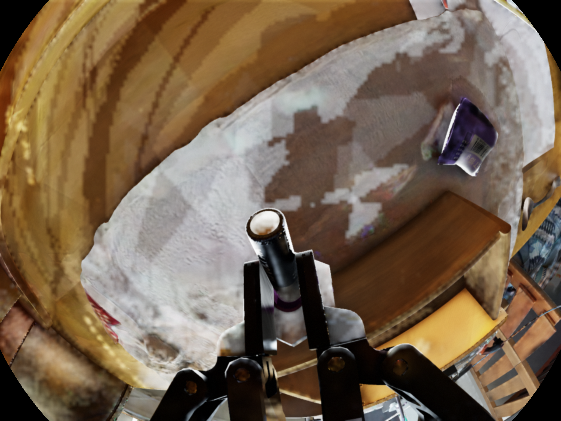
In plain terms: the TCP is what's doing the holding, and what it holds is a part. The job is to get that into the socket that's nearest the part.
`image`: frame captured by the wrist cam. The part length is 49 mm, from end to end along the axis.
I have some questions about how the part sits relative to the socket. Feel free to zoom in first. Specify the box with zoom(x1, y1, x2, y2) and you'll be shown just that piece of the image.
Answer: zoom(250, 210, 360, 320)
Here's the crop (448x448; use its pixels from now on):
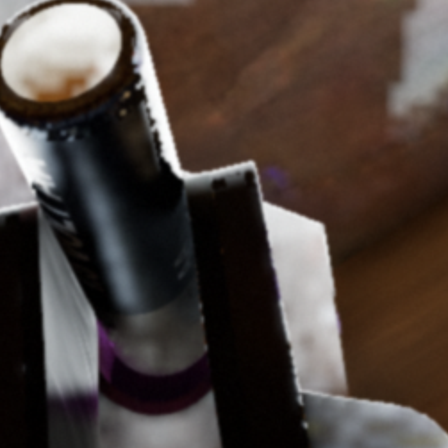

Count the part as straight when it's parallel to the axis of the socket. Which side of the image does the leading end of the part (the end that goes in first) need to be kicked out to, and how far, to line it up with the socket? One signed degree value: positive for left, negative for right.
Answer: 3°

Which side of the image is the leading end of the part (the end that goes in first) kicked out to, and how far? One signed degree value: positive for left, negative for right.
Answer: -3°

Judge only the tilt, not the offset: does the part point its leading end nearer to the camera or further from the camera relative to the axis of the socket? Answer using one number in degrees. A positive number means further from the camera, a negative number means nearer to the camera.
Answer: -9

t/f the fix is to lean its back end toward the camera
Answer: true

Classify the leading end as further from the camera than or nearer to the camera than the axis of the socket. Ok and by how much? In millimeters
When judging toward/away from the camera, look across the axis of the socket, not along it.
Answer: further, 0.8 mm

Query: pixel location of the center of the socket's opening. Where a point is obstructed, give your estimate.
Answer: [155, 339]

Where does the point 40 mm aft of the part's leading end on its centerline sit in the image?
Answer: [102, 126]

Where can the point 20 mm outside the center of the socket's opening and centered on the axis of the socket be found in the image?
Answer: [143, 286]

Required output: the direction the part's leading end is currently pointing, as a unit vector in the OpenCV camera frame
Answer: [0.17, 0.72, 0.68]

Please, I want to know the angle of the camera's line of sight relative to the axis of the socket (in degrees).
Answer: 16°

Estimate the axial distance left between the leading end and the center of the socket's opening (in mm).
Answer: 1.5 mm

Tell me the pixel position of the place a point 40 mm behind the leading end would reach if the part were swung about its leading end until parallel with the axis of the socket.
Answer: [140, 186]

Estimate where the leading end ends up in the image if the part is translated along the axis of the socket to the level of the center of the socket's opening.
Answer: [165, 331]
